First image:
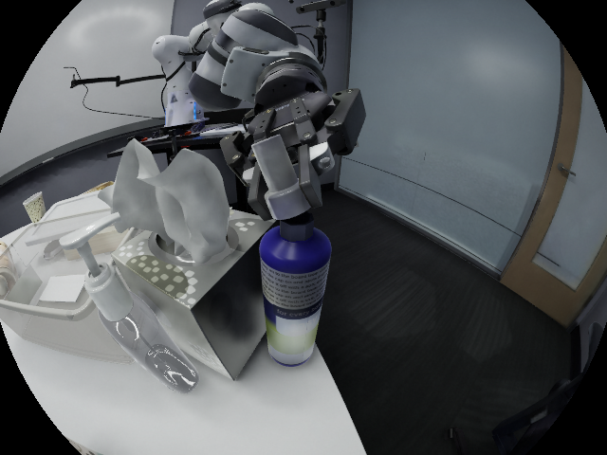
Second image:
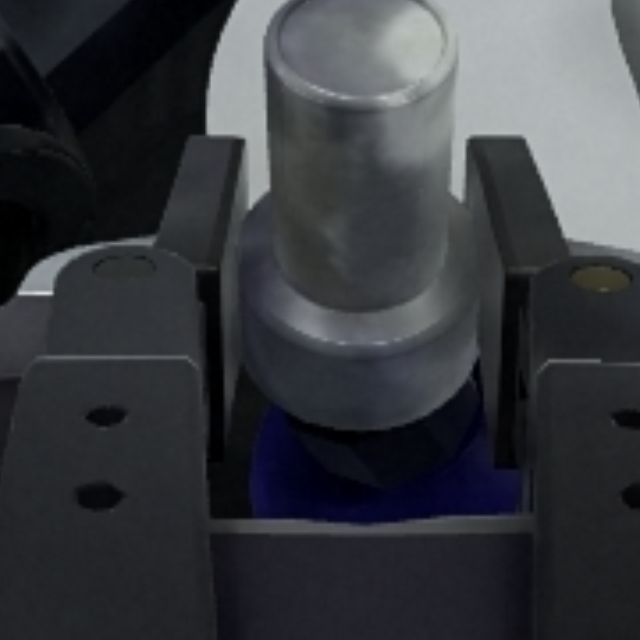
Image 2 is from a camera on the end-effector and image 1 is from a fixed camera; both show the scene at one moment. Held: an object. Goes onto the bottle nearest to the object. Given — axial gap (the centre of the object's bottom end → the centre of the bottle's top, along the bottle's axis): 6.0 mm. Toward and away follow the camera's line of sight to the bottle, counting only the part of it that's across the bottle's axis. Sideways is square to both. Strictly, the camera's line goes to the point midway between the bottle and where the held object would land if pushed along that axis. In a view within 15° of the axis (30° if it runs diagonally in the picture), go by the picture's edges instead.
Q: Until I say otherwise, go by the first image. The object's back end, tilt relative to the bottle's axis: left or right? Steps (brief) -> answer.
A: Lower end at (293, 208)
30 mm back along its center line: (275, 164)
If it were straight, that would be at (294, 162)
The difference has a component of 19.2 px left
At about 1.7 px/mm, that's 19.2 / 1.7 = 11.3 mm
Its back end leans asin(11.3 / 30) = 22° that way, so its lower end points right
Final answer: left
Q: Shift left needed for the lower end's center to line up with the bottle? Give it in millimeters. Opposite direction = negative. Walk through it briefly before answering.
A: Lower end at (293, 208), bottle at (296, 216)
Gap along the axis ≈ 6.0 mm
Pushed straight on, it lands at (292, 216)
Its miss has a component of 3.9 px left
Scale that way ≈ 1.54 px/mm
Offset = 3.9 / 1.54 = 2.5 mm
Final answer: -2.5
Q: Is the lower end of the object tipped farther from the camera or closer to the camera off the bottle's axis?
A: closer
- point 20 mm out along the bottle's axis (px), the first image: (297, 187)
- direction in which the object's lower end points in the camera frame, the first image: [0.33, 0.84, 0.44]
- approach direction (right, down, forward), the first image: [-0.05, 0.86, 0.52]
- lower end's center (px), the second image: (358, 329)
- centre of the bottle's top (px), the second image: (359, 363)
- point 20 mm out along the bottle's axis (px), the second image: (290, 269)
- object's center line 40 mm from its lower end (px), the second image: (360, 84)
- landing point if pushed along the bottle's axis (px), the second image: (377, 355)
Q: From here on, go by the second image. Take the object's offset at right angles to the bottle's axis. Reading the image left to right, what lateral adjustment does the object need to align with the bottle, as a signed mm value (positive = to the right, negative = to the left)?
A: -2.4 mm
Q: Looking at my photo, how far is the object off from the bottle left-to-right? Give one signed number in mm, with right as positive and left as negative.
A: +2.4 mm
